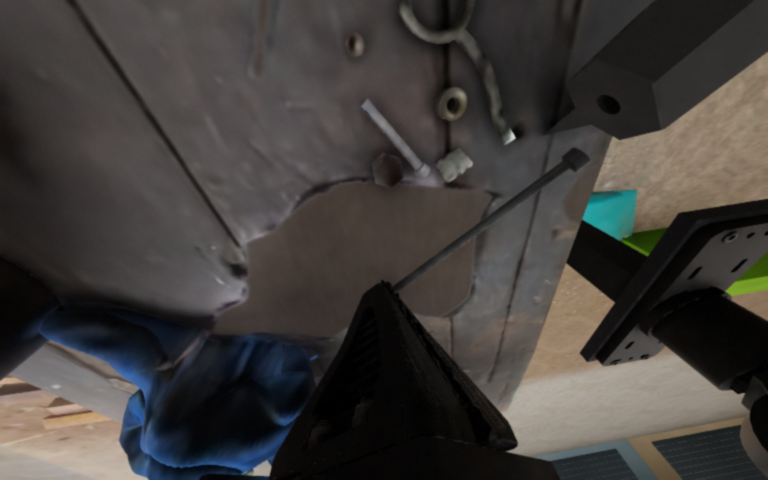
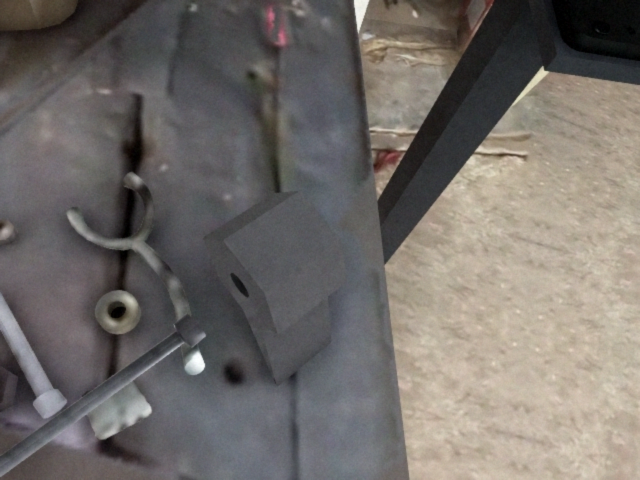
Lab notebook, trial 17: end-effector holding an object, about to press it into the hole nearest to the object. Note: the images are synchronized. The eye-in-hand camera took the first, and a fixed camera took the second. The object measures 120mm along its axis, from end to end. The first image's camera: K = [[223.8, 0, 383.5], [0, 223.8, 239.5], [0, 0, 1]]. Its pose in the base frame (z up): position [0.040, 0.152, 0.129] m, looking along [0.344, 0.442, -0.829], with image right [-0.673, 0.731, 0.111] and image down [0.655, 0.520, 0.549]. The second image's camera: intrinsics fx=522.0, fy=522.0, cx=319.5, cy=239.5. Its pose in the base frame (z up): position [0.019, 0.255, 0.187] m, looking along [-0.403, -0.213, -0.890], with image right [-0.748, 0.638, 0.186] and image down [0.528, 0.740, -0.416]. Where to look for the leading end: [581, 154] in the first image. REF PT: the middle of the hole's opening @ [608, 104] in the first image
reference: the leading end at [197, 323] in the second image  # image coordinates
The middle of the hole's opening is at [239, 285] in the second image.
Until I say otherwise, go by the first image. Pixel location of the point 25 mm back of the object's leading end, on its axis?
[516, 202]
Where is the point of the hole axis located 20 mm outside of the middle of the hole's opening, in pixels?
[554, 150]
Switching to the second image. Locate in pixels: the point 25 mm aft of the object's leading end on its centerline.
[109, 388]
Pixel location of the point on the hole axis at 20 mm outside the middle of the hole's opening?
[178, 327]
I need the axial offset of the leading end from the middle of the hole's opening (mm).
16.4
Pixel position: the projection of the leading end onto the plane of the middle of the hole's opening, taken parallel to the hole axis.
[249, 287]
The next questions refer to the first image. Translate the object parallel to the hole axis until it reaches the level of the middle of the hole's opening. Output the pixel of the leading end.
[630, 114]
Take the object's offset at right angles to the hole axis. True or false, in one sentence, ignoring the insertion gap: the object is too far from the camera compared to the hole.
False, it is not too far from the camera.
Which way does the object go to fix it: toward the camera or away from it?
Away from the camera, 2.5 mm.
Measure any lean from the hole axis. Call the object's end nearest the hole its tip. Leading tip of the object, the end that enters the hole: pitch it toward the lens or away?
Away
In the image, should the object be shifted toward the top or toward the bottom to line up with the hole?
Toward the top
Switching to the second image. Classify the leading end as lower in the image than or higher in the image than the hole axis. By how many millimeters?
2.0 mm lower
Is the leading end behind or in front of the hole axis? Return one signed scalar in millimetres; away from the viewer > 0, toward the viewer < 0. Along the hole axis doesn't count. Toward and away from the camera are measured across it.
-7.3
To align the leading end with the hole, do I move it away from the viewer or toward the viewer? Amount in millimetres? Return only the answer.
7.3 mm away
